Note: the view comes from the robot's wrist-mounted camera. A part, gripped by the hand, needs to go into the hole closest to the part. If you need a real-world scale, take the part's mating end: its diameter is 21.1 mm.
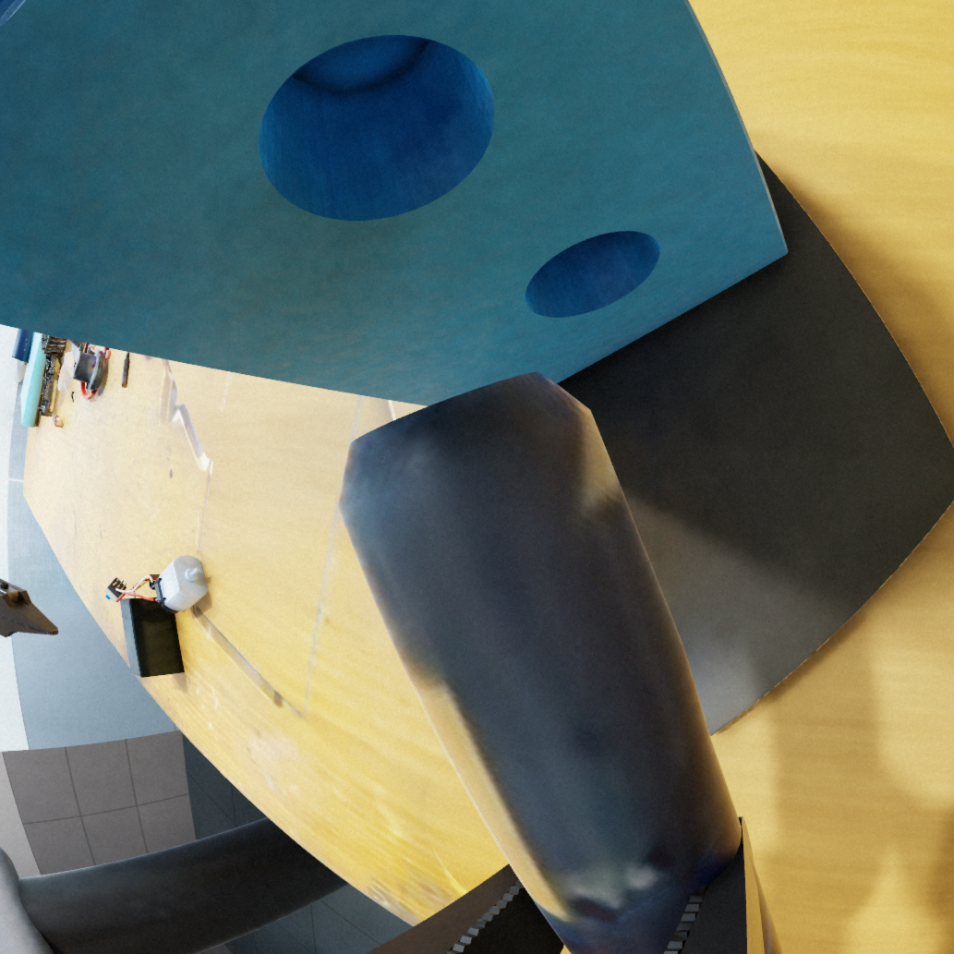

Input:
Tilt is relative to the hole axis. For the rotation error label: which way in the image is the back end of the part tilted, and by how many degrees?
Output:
Right, 5°
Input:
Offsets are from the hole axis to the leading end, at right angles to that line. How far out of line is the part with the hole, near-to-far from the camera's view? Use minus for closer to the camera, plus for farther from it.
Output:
+5.7 mm
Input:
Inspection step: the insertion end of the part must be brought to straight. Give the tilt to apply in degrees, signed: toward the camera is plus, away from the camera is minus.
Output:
-15°
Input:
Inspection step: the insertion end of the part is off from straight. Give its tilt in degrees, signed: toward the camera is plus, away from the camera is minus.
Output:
15°
